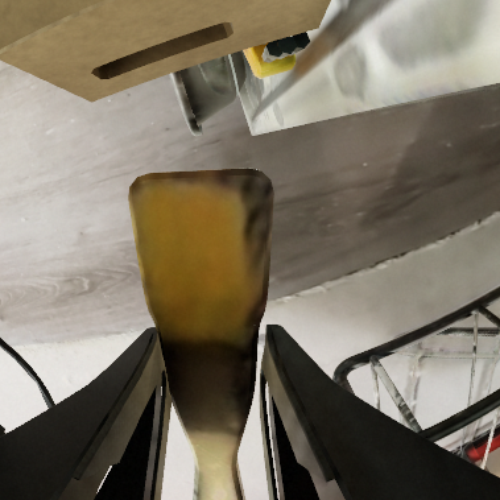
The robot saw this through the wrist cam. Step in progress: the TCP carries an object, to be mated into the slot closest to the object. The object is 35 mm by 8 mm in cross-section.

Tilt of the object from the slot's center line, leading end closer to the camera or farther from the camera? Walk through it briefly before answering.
If it were straight, the object would be seen about 87° from end-on
It's seen about 91° from end-on
Its back end leans 91 - 87 = 4° farther from the camera, so its leading end points closer to the camera
Answer: Closer

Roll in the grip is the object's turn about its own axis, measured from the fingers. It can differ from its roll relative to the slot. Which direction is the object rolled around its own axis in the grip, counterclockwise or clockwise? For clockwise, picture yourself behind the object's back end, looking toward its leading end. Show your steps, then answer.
Across its leading end, its midline runs from [137, 173] to [262, 166]
Square in the fingers, that would run from [135, 173] to [262, 165]
So it's rolled about 5° counterclockwise
Answer: Counterclockwise

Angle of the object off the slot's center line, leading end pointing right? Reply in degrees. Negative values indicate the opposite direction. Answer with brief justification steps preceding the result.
Leading end at [198, 170]
50 mm back along its center line: [211, 357]
If it were straight, that would be at [255, 355]
The difference has a component of 43.9 px left
At about 3.83 px/mm, that's 43.9 / 3.83 = 11.5 mm
Its back end leans asin(11.5 / 50) = 13° that way, so its leading end points right
Answer: 13
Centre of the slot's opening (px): [162, 51]
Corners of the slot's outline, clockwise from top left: [87, 71], [232, 19], [233, 35], [103, 81]
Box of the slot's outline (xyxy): [87, 19, 233, 81]
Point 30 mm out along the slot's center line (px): [196, 163]
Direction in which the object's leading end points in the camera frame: [-0.06, -1.00, -0.01]
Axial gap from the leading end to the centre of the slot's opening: 31.6 mm
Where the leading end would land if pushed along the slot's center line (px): [162, 51]
